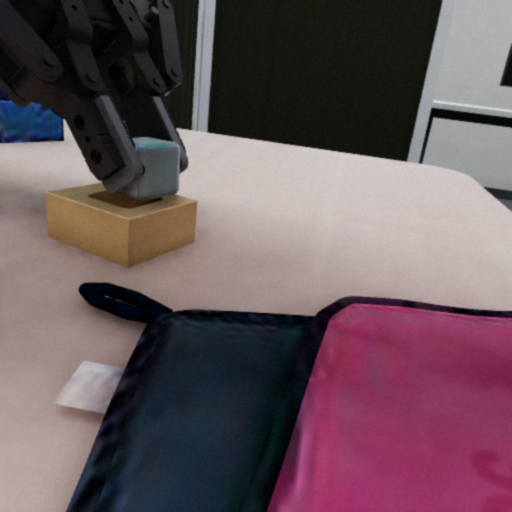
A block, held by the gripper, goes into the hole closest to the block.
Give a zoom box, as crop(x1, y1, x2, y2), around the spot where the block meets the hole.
crop(70, 80, 260, 270)
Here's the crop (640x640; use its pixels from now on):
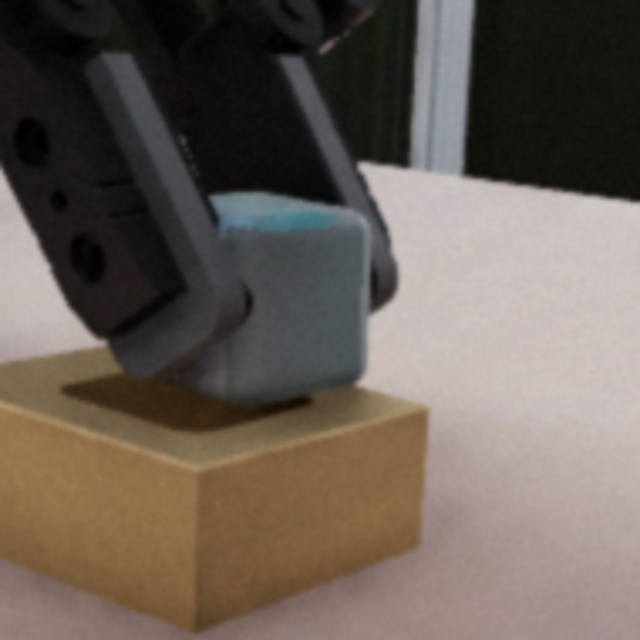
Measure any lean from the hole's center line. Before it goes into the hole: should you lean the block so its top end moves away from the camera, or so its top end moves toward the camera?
toward
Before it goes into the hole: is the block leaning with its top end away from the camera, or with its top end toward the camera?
away
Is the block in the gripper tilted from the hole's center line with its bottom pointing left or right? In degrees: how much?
right, 2°
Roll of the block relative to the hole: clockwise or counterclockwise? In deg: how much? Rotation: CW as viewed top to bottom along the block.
clockwise, 9°
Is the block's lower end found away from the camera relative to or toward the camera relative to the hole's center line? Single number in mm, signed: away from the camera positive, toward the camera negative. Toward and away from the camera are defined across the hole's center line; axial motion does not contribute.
-2.2
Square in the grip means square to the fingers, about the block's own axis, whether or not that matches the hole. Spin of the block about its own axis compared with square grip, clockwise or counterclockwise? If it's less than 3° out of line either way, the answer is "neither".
clockwise
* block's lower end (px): x=251, y=383
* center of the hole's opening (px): x=188, y=395
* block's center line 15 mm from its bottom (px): x=250, y=278
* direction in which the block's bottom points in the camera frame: [-0.07, 0.94, 0.34]
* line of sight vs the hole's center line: 75°
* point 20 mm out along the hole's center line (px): x=190, y=256
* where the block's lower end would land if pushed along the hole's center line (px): x=251, y=402
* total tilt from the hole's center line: 3°
